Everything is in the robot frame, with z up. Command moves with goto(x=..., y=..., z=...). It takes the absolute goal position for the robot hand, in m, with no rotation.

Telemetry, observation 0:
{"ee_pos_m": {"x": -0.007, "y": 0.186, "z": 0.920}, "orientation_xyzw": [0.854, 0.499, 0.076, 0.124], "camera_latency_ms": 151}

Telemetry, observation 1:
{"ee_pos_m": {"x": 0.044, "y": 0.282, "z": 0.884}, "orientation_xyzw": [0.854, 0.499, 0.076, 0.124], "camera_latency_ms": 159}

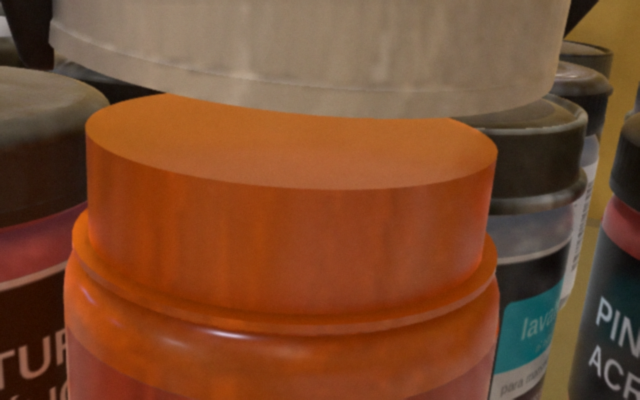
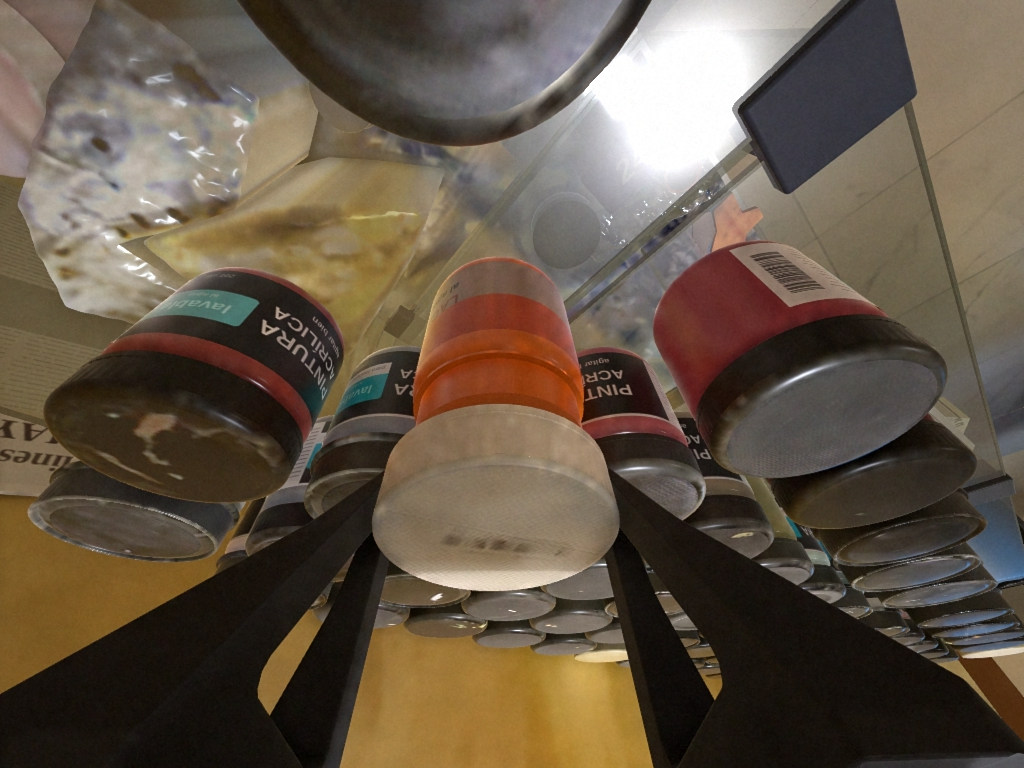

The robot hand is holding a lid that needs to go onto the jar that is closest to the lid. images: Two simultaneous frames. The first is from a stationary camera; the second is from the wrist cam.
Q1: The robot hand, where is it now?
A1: {"x": 0.044, "y": 0.282, "z": 0.884}

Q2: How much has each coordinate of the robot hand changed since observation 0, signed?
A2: {"x": 0.051, "y": 0.096, "z": -0.036}

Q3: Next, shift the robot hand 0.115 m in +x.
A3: goto(x=0.159, y=0.282, z=0.884)
